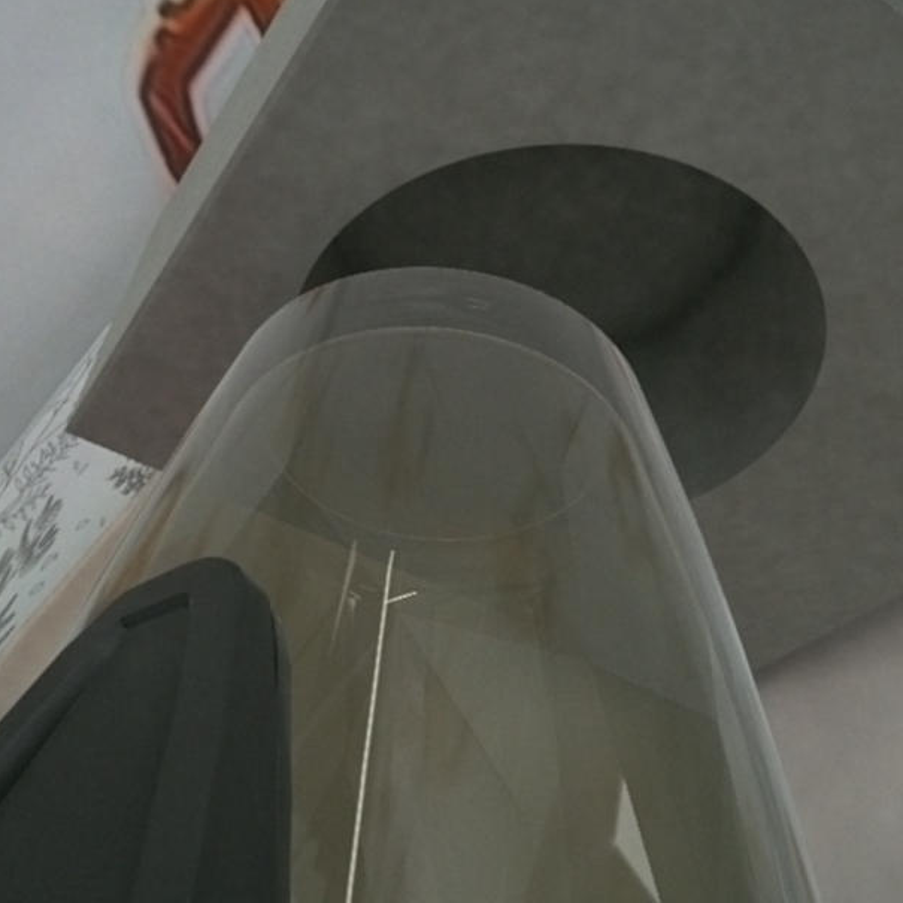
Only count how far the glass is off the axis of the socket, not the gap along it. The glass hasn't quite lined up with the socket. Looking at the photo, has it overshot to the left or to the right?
It has overshot to the left.
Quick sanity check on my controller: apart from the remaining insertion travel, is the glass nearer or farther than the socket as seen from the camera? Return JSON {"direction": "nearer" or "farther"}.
{"direction": "farther"}
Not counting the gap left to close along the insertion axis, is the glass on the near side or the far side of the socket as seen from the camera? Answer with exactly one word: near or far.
far
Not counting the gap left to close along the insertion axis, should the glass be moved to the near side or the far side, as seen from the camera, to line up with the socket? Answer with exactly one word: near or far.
near
